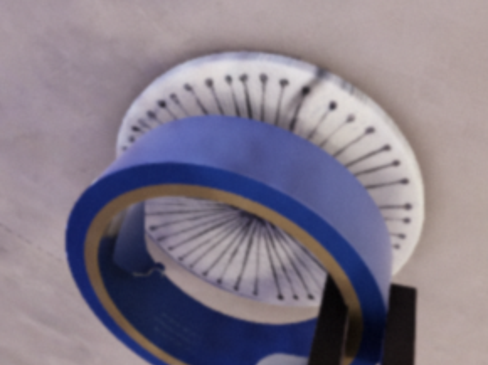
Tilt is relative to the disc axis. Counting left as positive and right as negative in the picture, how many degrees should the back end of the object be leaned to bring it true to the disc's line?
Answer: -2°
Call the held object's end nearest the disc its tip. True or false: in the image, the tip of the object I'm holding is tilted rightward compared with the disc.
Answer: True
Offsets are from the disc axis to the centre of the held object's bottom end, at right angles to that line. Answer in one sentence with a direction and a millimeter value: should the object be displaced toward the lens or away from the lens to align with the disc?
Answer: It should be displaced 8 mm toward the lens.
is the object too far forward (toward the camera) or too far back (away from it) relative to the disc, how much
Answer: too far back, 8 mm
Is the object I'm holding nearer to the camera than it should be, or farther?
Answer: It's farther than it should be.
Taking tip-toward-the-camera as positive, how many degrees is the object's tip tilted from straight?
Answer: -3 degrees
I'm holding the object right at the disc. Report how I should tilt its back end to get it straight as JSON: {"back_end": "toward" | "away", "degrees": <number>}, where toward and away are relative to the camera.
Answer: {"back_end": "away", "degrees": 3}
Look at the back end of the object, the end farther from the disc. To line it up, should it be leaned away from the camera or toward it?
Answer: Away
